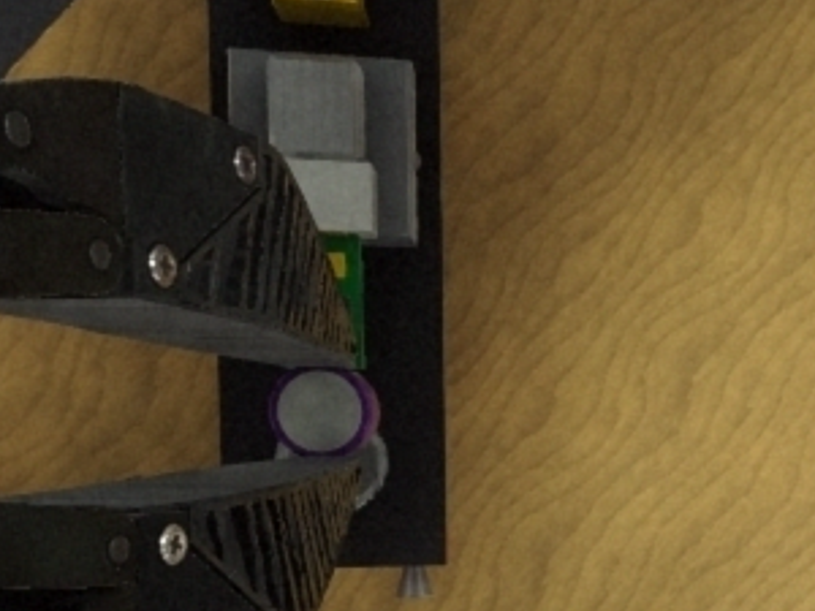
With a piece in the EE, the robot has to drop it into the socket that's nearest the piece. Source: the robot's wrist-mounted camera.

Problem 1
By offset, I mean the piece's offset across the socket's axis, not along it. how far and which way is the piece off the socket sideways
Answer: 5 mm right

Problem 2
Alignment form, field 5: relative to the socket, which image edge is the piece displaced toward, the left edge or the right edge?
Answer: Right edge

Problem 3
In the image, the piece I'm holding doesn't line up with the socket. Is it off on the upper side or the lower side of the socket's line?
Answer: upper

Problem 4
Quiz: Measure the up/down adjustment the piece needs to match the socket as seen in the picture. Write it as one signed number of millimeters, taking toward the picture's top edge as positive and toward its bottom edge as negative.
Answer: -11 mm

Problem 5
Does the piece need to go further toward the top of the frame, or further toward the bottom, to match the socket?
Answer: Further toward the bottom
